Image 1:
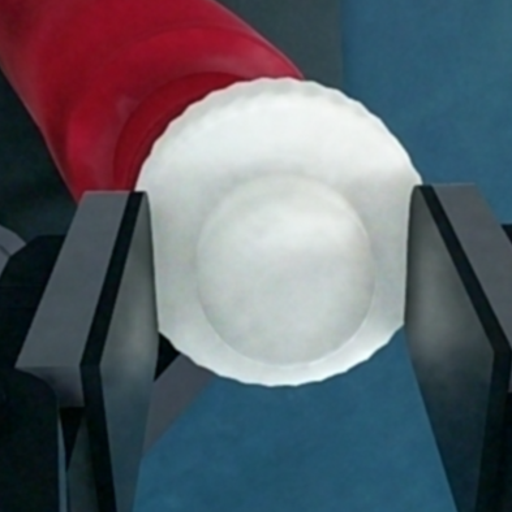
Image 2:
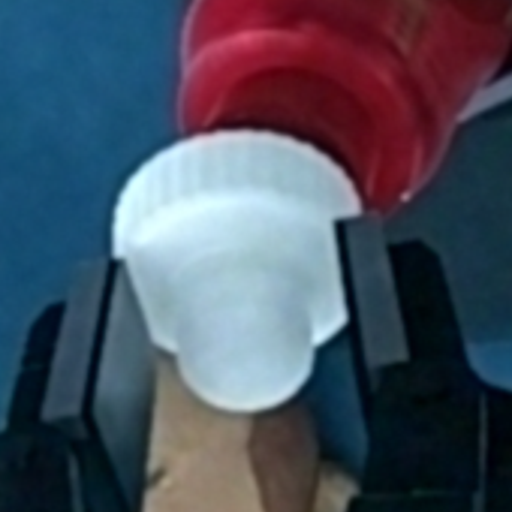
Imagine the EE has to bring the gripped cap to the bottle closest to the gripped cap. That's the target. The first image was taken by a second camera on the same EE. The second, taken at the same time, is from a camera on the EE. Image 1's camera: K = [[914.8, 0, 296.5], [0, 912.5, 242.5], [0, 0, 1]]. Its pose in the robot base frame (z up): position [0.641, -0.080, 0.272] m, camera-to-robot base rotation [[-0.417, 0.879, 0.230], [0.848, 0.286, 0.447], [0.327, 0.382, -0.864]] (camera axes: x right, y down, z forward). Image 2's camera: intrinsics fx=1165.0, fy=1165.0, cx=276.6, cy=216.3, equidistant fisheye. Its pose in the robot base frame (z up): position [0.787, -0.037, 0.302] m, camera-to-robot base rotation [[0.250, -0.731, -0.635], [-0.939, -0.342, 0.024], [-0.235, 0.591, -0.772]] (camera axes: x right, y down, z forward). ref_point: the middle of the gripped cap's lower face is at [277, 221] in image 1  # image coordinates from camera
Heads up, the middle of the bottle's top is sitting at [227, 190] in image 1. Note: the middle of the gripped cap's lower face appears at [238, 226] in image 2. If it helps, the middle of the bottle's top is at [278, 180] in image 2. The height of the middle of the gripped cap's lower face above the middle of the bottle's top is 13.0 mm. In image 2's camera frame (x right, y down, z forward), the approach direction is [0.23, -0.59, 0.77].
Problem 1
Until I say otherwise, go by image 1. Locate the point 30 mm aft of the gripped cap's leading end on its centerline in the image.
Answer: [288, 290]

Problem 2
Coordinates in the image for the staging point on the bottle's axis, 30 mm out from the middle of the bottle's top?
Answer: [293, 273]

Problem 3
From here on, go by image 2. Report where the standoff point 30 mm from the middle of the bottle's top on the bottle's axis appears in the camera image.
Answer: [230, 297]

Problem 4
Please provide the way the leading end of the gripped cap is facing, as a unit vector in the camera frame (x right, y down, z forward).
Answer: [-0.06, -0.68, 0.73]

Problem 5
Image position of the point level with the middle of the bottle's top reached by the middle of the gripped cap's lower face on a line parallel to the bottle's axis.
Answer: [258, 179]

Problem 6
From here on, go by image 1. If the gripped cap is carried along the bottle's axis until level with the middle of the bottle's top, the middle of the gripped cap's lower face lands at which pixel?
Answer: [250, 189]

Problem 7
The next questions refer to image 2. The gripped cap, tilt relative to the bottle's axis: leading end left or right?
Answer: Left

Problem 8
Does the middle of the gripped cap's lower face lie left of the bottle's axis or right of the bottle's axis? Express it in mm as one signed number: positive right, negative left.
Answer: -3.1

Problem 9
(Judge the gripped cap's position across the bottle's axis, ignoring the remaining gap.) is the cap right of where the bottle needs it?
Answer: no

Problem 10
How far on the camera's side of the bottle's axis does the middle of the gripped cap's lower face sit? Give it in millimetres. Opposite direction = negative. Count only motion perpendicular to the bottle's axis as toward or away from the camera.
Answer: -1.4

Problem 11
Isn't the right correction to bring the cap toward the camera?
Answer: Yes

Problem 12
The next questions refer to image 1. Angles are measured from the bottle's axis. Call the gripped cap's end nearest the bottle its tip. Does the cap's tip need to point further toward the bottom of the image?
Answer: No

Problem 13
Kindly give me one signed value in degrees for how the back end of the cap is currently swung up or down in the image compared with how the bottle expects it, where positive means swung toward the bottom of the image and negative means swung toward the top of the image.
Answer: -8°
